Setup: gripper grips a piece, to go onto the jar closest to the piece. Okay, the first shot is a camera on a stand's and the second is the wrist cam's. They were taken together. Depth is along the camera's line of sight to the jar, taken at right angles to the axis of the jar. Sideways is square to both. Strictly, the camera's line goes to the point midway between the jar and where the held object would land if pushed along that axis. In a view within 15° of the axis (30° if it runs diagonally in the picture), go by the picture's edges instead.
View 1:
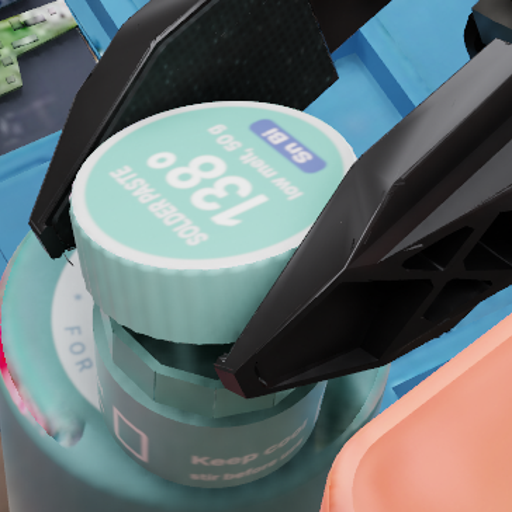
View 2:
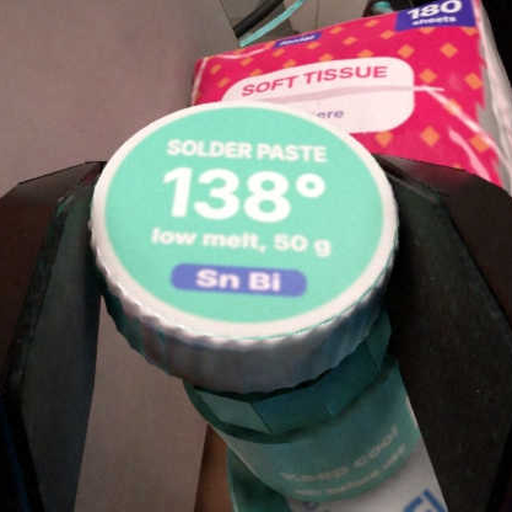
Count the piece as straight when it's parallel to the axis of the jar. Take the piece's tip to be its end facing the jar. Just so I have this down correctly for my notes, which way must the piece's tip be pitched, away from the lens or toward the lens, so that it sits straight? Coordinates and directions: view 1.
Away
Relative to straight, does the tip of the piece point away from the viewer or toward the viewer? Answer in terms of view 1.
toward
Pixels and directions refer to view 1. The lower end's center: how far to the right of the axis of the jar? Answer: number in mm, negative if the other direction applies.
0.3
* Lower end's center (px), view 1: (224, 253)
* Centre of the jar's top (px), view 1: (219, 284)
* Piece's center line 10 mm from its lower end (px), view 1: (216, 192)
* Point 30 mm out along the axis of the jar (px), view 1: (230, 159)
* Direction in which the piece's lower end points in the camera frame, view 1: [0.07, 0.76, 0.65]
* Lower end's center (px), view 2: (241, 259)
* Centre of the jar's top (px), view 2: (265, 295)
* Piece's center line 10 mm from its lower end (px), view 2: (243, 212)
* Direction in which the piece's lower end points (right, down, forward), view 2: [0.01, 0.69, 0.73]
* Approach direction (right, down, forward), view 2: [0.38, 0.70, 0.61]
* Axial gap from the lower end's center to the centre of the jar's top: 8.5 mm
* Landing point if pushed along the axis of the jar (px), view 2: (262, 296)
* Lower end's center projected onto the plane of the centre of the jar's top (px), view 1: (221, 286)
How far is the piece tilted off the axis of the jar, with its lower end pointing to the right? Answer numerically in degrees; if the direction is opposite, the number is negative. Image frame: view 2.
-18.0
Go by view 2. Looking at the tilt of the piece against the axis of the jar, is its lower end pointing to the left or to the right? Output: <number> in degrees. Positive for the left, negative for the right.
18.0
